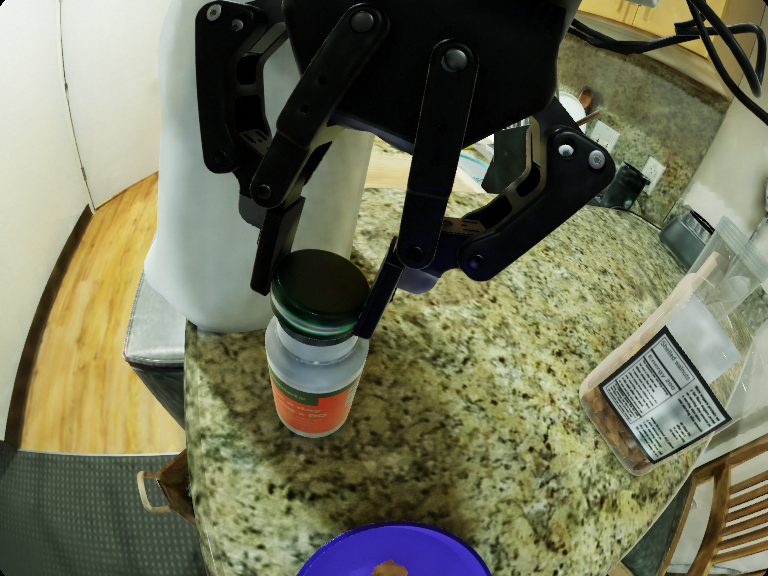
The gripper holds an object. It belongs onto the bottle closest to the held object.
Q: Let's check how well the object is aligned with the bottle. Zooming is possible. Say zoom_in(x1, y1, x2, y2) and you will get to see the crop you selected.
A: zoom_in(170, 200, 360, 390)
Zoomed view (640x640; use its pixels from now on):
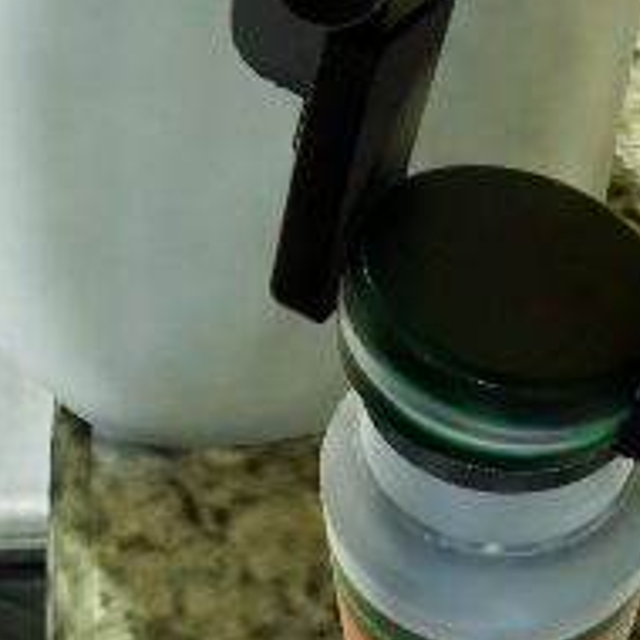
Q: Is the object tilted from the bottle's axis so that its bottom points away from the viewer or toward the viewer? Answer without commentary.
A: Toward
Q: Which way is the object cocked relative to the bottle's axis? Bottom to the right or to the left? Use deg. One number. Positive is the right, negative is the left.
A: -9
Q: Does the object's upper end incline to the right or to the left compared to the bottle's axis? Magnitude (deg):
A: Right, 9°
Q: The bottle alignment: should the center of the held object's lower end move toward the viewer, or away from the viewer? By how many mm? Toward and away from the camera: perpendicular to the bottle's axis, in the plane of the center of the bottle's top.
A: Away, 0.1 mm
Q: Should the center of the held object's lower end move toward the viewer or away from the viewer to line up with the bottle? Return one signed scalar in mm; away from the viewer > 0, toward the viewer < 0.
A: 0.1
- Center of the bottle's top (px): (504, 369)
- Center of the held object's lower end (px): (492, 345)
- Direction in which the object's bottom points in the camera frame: [-0.36, 0.71, 0.61]
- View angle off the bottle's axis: 39°
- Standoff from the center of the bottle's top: 4.5 mm
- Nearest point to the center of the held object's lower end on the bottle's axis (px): (507, 346)
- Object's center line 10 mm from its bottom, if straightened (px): (497, 290)
